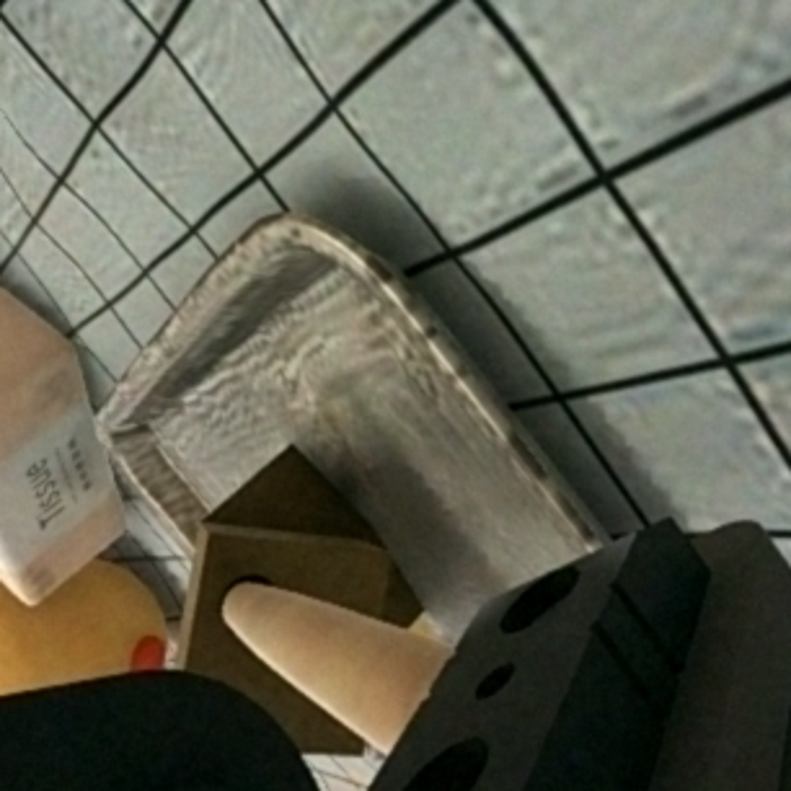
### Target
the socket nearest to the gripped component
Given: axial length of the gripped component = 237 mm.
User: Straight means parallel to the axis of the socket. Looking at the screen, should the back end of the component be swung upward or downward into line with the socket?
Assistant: downward
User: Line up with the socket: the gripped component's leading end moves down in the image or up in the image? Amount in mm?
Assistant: Down, 0.3 mm
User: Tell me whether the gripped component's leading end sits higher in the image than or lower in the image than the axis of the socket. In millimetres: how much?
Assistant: Higher, 0.3 mm
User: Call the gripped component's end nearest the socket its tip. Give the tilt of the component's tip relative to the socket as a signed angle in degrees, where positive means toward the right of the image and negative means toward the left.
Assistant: -3.6°
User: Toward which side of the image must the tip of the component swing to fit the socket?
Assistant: Right
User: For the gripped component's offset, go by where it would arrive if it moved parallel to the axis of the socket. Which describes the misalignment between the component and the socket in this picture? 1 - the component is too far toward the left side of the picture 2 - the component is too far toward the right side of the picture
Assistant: 1
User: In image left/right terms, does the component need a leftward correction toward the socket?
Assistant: No
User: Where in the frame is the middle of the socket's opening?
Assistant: (252, 605)
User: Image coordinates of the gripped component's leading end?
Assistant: (246, 606)
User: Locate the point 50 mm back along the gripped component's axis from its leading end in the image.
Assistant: (286, 628)
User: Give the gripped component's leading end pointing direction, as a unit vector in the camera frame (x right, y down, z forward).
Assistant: [-0.37, 0.22, 0.90]
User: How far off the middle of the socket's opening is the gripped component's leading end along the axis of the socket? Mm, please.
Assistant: Can't tell exactly when looking along the axis: roughly 0 to 9 mm. A side view would help.
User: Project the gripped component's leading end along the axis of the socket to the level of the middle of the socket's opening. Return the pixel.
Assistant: (245, 605)
